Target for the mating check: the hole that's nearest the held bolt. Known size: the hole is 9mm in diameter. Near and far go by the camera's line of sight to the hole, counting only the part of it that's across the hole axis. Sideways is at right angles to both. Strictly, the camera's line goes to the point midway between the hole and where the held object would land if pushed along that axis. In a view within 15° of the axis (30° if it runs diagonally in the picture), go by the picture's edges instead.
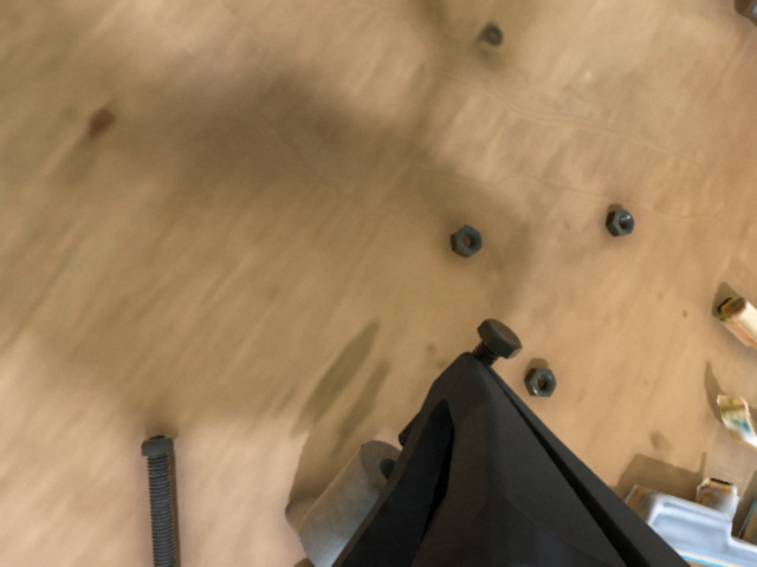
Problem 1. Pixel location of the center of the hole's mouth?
[394, 472]
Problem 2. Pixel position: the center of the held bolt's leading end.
[406, 443]
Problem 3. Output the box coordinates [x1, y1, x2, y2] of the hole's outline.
[379, 458, 408, 487]
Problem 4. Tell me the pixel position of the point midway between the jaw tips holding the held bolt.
[459, 371]
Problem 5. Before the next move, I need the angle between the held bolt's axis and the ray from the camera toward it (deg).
57 degrees
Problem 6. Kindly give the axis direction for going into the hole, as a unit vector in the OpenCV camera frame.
[-0.56, 0.77, 0.32]
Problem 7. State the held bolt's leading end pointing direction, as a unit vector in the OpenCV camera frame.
[-0.55, 0.75, 0.38]
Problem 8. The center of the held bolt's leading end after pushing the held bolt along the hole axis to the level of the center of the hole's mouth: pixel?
[395, 455]
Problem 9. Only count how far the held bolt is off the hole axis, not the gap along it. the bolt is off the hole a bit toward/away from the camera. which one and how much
away, 6.3 mm
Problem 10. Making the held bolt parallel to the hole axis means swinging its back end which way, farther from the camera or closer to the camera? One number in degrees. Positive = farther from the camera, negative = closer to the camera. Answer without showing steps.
3
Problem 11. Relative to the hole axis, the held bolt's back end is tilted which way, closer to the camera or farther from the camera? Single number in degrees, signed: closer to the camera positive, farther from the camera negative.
3
